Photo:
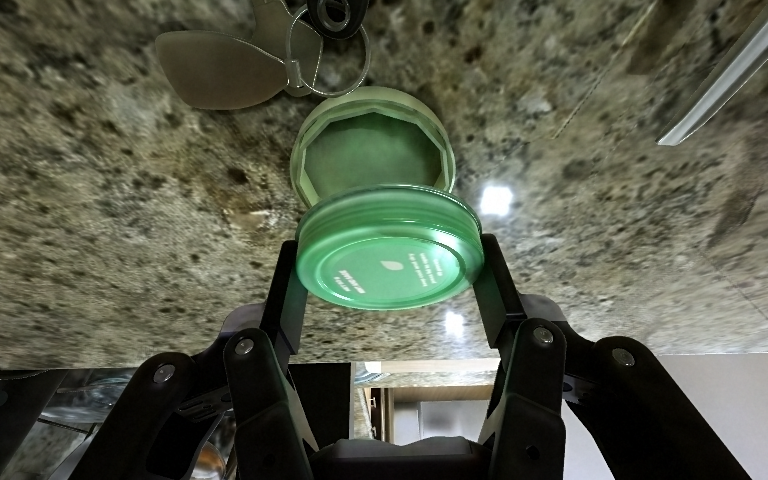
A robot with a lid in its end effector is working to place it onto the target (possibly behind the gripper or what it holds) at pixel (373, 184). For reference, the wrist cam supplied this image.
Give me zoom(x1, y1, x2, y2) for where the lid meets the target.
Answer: zoom(220, 20, 540, 340)
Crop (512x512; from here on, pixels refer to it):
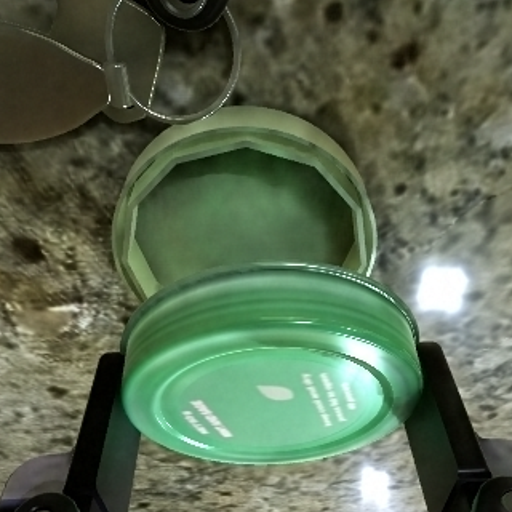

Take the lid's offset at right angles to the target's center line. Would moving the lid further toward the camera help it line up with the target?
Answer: Yes

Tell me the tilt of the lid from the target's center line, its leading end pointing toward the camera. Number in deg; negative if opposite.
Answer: 9

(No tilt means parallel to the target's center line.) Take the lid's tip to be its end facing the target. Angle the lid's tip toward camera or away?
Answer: away

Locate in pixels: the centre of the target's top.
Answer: (245, 263)

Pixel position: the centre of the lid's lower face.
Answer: (269, 361)

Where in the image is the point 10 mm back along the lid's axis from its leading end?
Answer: (271, 396)

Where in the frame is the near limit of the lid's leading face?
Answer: (271, 256)

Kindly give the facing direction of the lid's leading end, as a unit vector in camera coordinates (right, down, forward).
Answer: [-0.03, -0.83, 0.56]

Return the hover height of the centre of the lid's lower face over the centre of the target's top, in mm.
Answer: 20.6 mm

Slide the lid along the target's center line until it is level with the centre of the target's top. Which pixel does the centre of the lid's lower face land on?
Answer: (267, 306)
